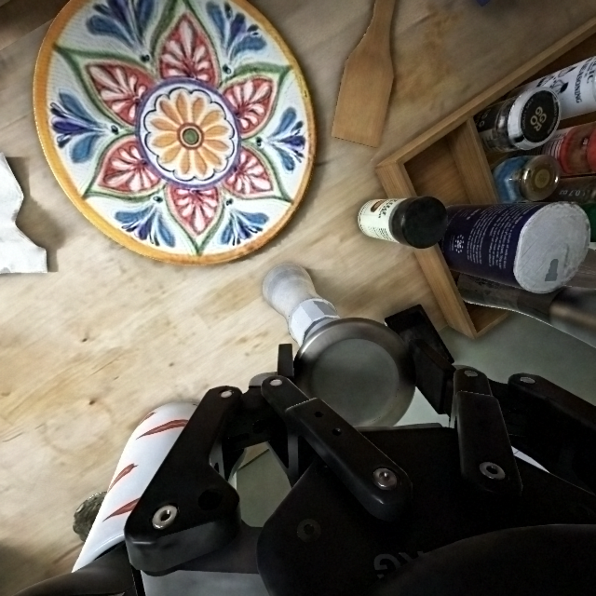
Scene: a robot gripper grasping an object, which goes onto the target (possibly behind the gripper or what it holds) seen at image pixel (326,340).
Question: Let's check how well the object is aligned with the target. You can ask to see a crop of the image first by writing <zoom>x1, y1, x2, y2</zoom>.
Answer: <zoom>250, 270, 420, 440</zoom>
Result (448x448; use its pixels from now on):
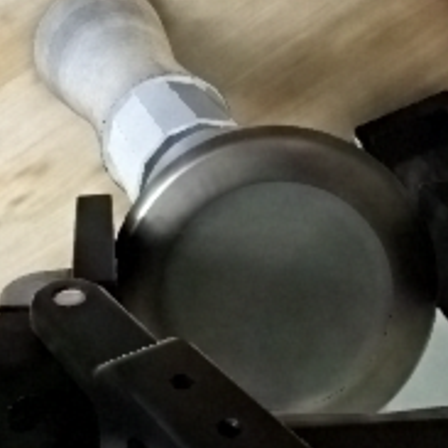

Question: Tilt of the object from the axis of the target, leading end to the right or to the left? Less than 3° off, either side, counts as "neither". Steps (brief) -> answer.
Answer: Leading end at (228, 214)
50 mm back along its center line: (264, 274)
If it were straight, that would be at (307, 317)
The difference has a component of 42.6 px to the left
At about 4.49 px/mm, that's 42.6 / 4.49 = 9.5 mm
Its rear end leans asin(9.5 / 50) = 11° that way, so its leading end points to the right
So: Right

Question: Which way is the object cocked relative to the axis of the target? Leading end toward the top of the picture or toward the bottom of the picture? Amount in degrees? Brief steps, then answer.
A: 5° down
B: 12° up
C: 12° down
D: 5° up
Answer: Leading end at (228, 214)
50 mm back along its center line: (264, 274)
If it were straight, that would be at (307, 317)
The difference has a component of 42.9 px toward the top of the picture
At about 4.24 px/mm, that's 42.9 / 4.24 = 10.1 mm
Its rear end leans asin(10.1 / 50) = 12° that way, so its leading end points toward the bottom of the picture
So: C
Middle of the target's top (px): (203, 185)
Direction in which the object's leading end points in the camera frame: [-0.02, -0.08, 1.00]
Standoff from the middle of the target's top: 24.5 mm
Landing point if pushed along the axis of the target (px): (201, 178)
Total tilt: 16°
